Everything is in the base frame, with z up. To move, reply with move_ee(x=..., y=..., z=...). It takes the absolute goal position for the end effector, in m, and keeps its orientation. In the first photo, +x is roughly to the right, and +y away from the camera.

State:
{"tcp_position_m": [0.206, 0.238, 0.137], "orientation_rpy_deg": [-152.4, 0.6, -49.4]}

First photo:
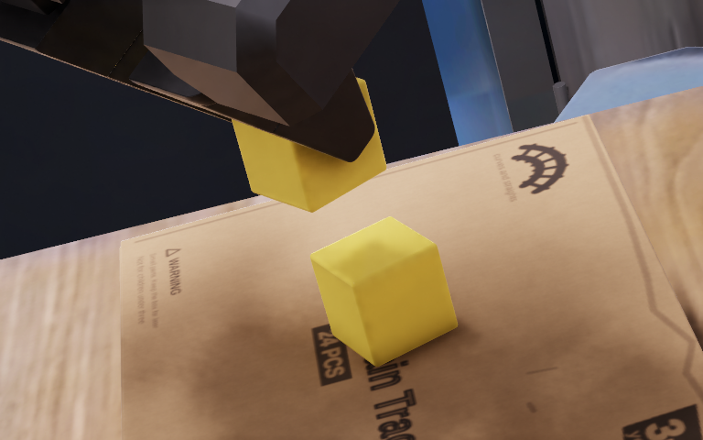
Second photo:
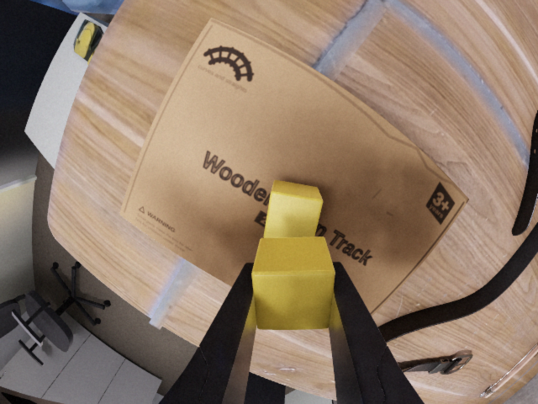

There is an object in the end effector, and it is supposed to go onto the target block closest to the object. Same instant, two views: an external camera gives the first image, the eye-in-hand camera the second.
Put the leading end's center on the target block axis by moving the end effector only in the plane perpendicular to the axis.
move_ee(x=0.213, y=0.244, z=0.137)
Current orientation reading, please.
[-152.4, 0.6, -49.4]
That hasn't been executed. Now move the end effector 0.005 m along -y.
move_ee(x=0.206, y=0.233, z=0.137)
